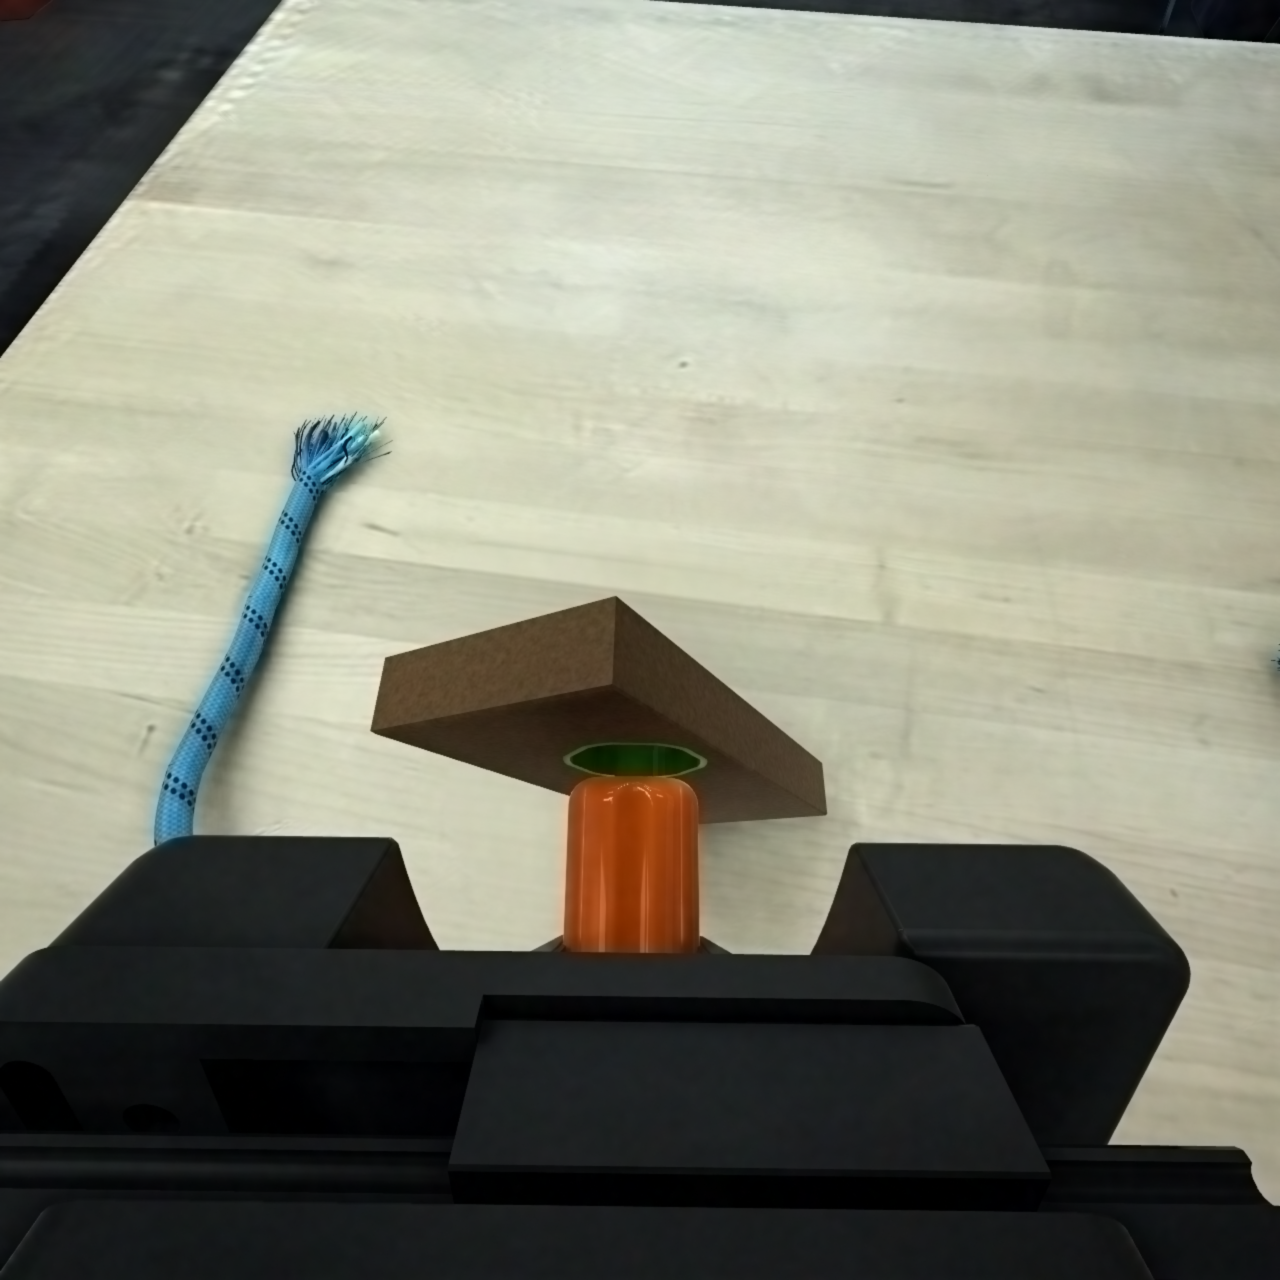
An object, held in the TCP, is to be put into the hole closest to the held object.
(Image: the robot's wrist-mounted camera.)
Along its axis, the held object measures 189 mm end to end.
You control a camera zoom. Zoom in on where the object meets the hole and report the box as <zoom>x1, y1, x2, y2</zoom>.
<zoom>480, 550, 890, 960</zoom>
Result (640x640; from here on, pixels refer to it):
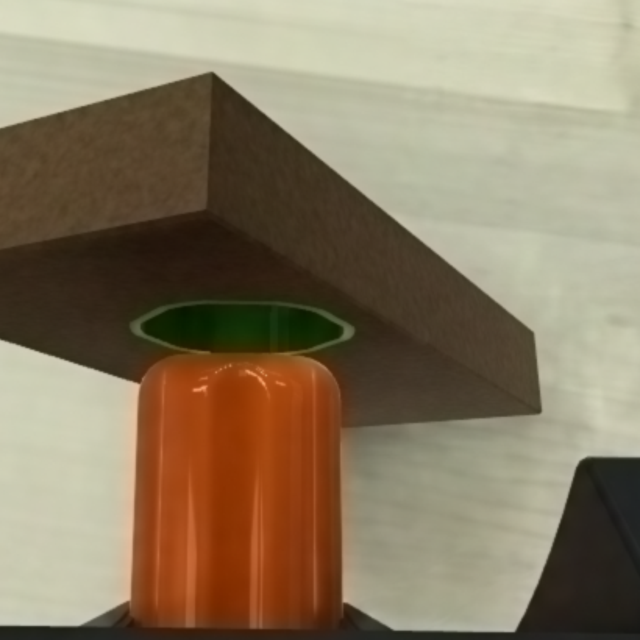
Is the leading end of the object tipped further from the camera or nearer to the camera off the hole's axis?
nearer
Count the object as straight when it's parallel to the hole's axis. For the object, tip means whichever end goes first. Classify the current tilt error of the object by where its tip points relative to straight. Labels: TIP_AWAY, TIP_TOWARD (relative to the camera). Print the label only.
TIP_TOWARD
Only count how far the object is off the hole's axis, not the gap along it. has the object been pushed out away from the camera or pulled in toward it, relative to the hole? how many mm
pulled in toward the camera, 20.4 mm
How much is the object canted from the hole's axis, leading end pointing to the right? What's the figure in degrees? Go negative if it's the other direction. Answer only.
-1
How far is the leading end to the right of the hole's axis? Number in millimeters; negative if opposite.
-0.3
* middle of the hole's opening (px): [242, 330]
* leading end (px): [239, 355]
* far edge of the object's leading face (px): [239, 358]
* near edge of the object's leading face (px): [240, 351]
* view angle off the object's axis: 88°
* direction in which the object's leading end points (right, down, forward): [0.01, -0.97, 0.25]
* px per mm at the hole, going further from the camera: 1.5
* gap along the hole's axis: 8.9 mm
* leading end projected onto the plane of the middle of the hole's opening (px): [241, 296]
